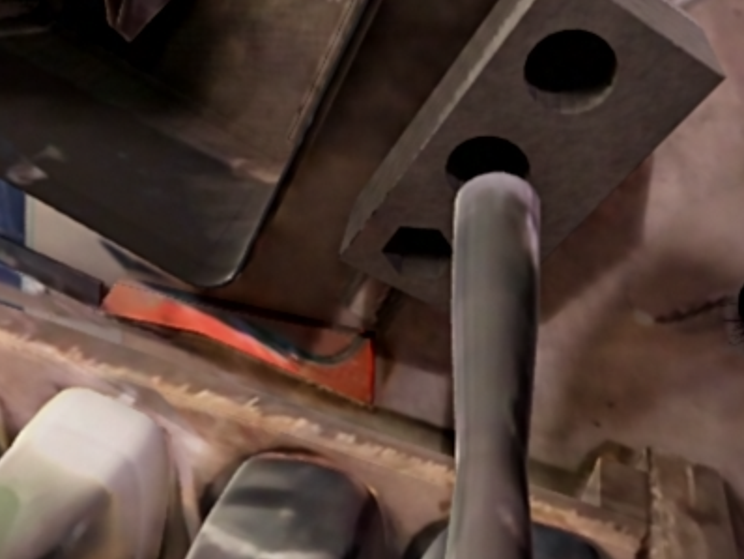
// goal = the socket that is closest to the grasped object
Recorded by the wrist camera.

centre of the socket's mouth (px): (487, 171)
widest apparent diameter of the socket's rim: 85 px
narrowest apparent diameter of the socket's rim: 69 px
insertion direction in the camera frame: [0.05, -0.60, 0.80]
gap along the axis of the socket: 13 mm
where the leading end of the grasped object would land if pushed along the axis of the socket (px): (498, 172)

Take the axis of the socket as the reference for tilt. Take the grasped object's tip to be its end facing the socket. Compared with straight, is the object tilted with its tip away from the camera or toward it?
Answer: It's tilted with its tip toward the camera.
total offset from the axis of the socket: 5 mm
